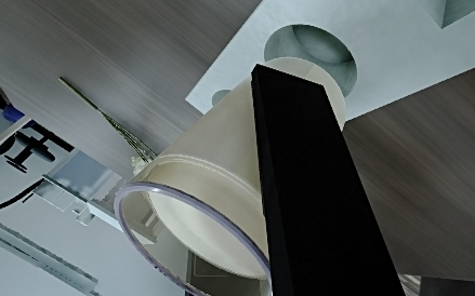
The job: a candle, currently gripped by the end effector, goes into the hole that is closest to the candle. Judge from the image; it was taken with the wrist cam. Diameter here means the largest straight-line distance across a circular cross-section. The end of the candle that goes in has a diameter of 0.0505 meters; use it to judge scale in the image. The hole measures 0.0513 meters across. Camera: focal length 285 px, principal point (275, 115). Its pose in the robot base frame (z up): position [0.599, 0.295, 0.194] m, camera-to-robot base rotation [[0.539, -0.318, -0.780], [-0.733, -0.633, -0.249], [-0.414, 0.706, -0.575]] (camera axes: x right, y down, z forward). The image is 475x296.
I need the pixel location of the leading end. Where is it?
(295, 104)
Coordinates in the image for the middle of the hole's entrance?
(307, 68)
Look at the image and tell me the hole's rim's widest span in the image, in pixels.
99
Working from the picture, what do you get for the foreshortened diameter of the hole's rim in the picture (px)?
73
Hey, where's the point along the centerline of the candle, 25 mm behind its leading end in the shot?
(275, 132)
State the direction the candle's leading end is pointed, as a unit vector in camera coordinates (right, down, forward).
[0.39, -0.52, 0.76]
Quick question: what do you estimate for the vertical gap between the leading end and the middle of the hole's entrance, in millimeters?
22.4
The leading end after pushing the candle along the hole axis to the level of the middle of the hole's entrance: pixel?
(310, 75)
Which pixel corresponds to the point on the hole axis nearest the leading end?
(291, 97)
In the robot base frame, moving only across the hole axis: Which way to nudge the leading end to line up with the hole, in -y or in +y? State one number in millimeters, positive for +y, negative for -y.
4.1
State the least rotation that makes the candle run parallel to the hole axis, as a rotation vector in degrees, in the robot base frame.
[8, -13, 0]
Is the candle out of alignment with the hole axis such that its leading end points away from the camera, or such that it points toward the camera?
away
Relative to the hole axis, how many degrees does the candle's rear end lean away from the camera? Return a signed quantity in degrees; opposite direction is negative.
-15.1
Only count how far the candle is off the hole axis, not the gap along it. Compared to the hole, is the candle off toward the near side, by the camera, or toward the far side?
Toward the far side, 3.3 mm.
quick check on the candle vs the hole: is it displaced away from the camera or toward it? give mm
away from the camera, 3.3 mm
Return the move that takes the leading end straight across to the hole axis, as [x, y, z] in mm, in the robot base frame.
[2.1, 4.1, 0.0]
